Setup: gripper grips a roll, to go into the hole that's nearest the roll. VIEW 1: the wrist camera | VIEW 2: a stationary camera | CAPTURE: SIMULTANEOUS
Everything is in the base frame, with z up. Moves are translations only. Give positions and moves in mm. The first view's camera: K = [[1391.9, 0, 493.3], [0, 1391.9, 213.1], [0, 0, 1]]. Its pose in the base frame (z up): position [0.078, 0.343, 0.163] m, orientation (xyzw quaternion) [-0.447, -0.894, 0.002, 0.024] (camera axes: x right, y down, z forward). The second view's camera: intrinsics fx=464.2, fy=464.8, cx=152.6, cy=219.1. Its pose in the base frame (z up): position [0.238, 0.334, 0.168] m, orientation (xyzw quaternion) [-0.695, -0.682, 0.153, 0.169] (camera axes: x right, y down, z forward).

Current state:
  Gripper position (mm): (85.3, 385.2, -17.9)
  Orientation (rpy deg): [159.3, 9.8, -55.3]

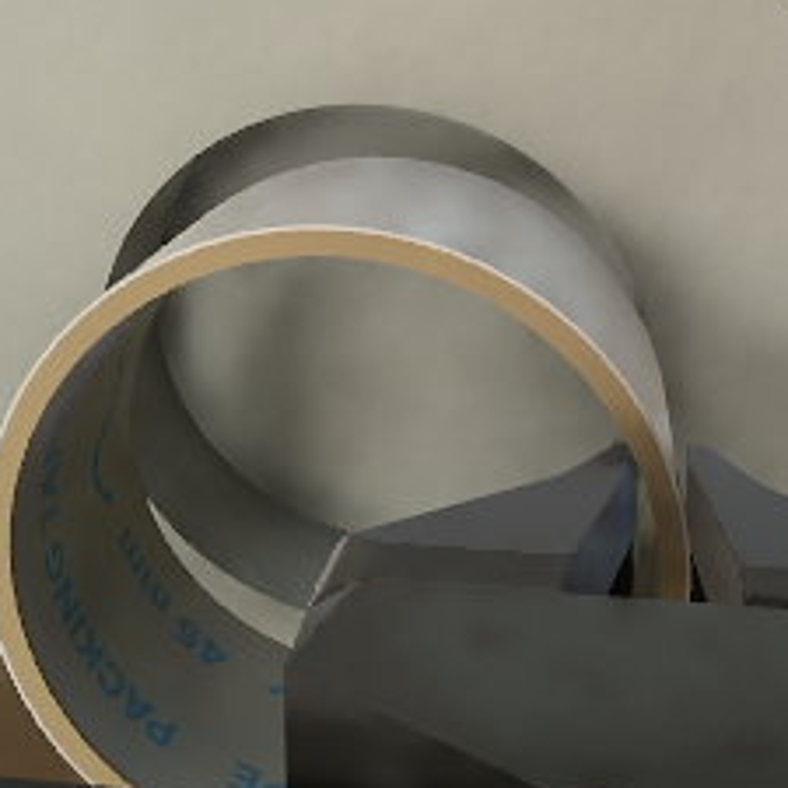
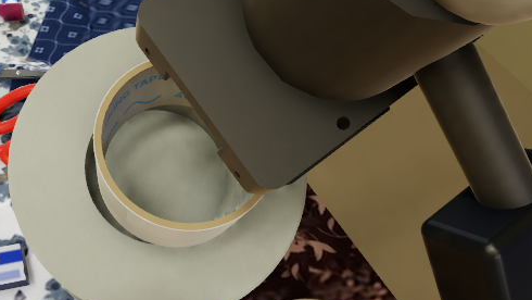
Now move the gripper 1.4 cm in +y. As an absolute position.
(85.3, 399.2, -17.9)

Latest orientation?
[159.3, 9.8, -55.3]
